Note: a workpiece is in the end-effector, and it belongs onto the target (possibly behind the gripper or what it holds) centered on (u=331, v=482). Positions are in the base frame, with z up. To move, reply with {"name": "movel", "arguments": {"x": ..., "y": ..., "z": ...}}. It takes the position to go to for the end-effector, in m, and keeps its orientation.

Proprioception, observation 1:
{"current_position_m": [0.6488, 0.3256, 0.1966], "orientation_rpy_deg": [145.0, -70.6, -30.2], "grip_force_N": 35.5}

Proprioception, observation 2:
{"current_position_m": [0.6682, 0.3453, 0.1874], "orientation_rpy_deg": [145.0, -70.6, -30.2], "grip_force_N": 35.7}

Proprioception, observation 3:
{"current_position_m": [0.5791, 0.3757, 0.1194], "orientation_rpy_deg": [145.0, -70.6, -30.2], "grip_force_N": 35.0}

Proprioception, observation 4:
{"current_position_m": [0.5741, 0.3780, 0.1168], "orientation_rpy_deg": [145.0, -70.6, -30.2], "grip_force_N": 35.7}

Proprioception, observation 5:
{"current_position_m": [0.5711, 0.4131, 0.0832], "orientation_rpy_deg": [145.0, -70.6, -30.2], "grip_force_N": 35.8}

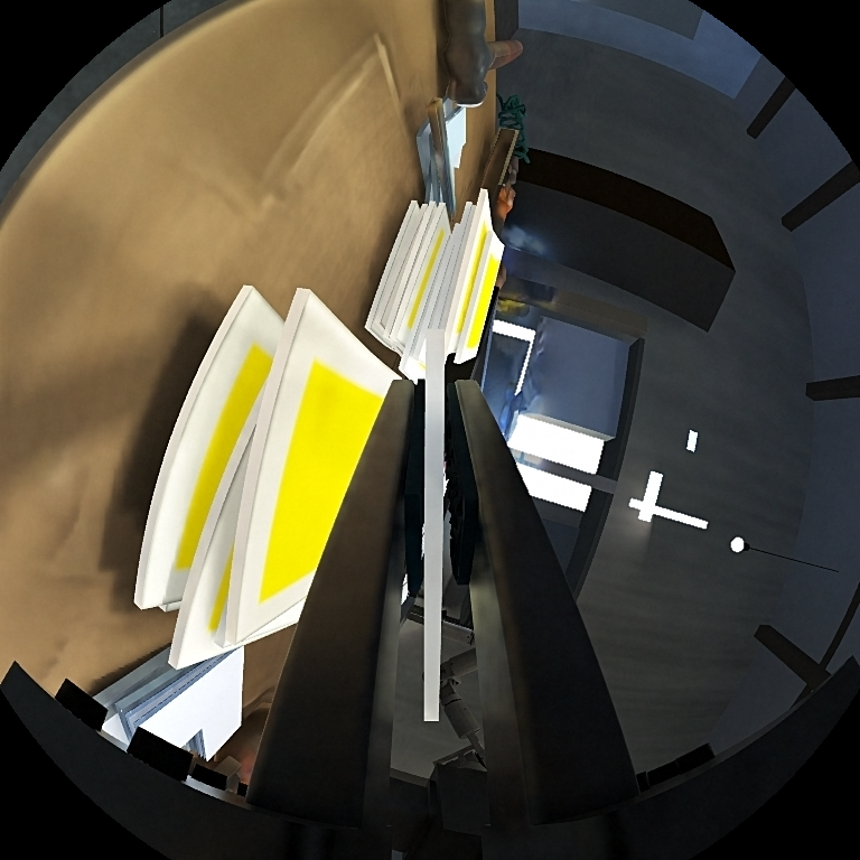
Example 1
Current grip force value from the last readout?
35.8 N
